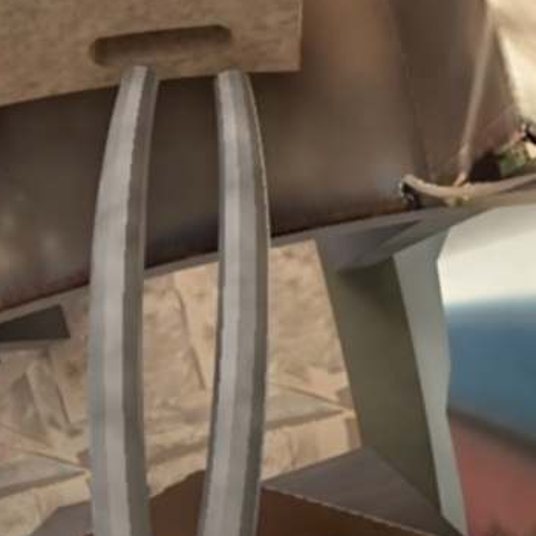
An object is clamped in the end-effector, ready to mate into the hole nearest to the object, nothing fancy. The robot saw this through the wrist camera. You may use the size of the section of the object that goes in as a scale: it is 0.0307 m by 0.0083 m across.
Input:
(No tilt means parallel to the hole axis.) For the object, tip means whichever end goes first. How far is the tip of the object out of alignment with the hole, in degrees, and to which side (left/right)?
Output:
4 degrees, right

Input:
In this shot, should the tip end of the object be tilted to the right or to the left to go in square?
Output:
It should be tilted to the left.

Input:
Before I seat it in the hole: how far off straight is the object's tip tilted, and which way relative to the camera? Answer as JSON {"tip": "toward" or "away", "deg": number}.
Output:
{"tip": "toward", "deg": 7}

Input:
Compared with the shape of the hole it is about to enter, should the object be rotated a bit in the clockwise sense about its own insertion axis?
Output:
No

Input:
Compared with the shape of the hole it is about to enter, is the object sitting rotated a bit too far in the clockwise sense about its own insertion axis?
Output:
Yes

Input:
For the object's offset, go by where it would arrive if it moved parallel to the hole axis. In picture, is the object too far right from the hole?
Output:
Yes

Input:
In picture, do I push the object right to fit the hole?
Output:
No
